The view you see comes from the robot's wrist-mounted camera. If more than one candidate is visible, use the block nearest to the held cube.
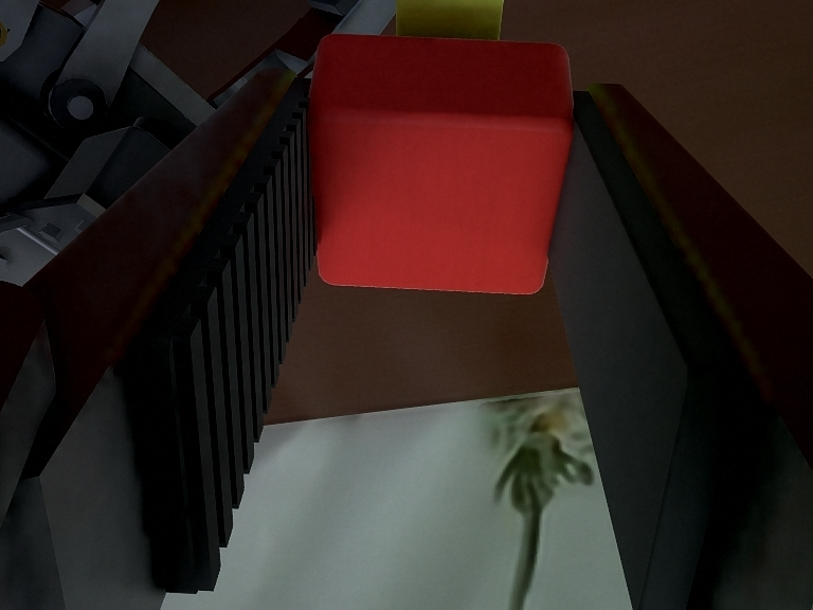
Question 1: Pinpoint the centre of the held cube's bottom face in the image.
(438, 131)
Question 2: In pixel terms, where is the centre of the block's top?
(444, 83)
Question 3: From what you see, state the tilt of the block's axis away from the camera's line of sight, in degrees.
37
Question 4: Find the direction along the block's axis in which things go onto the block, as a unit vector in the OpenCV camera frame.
[0.07, -0.78, 0.63]
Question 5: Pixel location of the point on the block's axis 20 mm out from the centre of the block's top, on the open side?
(436, 188)
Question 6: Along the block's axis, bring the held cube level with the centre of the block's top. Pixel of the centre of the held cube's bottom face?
(440, 98)
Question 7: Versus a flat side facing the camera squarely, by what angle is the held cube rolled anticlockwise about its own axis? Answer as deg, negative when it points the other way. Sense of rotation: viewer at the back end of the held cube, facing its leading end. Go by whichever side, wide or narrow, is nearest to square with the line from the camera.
-1
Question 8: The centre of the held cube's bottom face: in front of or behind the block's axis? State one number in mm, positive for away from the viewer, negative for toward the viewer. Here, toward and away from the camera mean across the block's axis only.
3
